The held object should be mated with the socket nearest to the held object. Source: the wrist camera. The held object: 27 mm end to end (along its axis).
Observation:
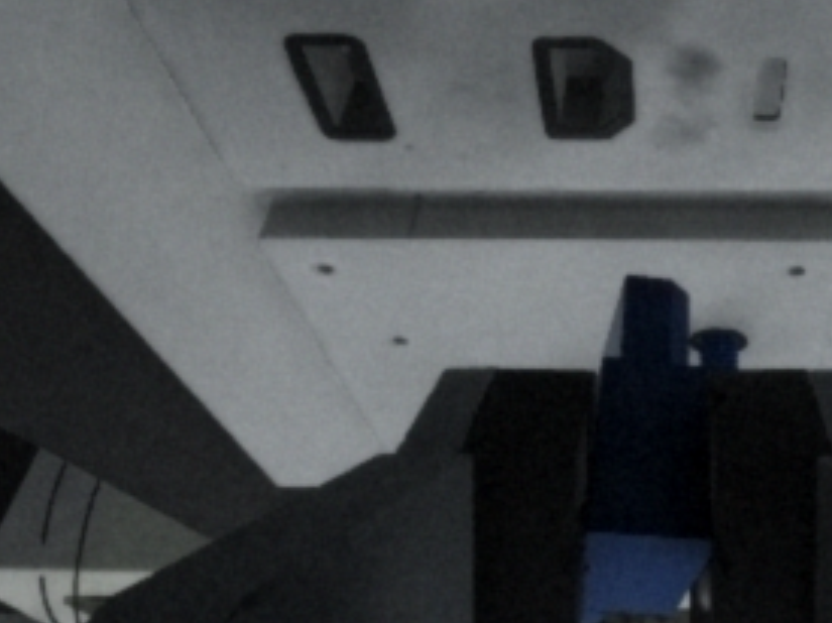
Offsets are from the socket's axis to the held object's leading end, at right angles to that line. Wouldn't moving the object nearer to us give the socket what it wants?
Yes
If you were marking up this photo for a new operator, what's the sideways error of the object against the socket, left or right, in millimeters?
Right, 10.4 mm
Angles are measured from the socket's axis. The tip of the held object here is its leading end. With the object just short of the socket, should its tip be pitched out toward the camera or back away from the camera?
Out toward the camera
